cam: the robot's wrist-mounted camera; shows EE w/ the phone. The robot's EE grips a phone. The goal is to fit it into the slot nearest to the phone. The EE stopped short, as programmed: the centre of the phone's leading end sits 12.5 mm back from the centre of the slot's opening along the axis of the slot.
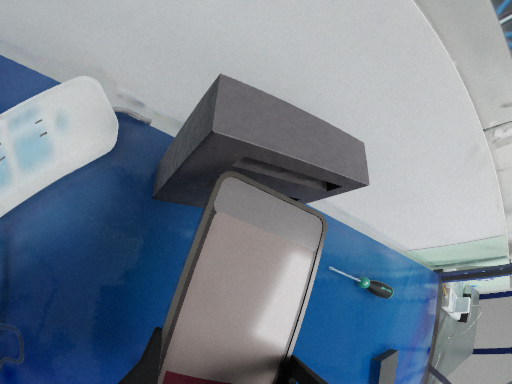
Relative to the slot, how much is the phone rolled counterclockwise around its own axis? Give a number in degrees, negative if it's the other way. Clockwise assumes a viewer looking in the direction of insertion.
+9
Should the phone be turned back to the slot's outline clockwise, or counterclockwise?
clockwise
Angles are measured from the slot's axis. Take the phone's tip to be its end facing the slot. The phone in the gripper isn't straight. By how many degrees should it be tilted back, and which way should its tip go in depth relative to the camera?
6°, tip toward the camera
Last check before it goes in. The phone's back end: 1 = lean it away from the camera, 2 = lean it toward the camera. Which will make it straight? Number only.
1
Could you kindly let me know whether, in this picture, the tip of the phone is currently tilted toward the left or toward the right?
The tip is tilted toward the right.
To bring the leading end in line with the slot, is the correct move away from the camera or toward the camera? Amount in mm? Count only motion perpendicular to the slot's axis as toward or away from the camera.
away, 1 mm
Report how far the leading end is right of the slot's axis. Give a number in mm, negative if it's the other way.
-10
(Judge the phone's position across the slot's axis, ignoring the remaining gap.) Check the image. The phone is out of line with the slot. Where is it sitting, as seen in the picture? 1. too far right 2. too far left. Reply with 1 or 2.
2
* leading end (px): [276, 195]
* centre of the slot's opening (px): [293, 177]
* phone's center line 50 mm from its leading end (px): [252, 275]
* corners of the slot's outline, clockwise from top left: [231, 165], [244, 156], [342, 186], [326, 191]
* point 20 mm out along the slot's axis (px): [293, 208]
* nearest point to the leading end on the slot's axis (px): [293, 196]
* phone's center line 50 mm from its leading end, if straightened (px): [275, 279]
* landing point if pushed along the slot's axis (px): [277, 176]
